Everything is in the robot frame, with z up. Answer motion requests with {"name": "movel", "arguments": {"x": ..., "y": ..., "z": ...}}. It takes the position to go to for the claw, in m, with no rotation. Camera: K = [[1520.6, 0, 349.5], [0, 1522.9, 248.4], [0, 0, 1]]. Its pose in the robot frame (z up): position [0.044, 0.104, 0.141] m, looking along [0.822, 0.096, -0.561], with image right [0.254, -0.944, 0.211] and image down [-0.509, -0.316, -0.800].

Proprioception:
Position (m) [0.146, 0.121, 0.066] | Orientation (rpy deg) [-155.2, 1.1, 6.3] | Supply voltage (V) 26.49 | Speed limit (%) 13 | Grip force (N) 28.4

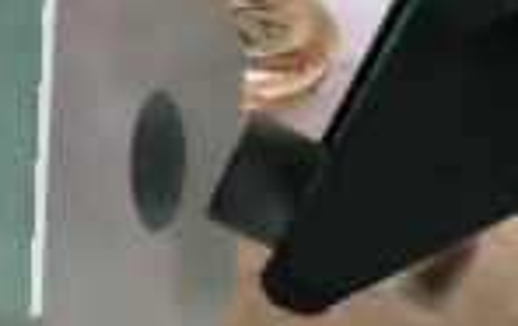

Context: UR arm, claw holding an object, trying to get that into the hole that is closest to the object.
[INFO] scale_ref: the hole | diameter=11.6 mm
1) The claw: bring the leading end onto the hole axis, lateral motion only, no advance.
{"name": "movel", "arguments": {"x": 0.146, "y": 0.121, "z": 0.066}}
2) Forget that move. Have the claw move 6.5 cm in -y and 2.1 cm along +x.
{"name": "movel", "arguments": {"x": 0.167, "y": 0.056, "z": 0.066}}
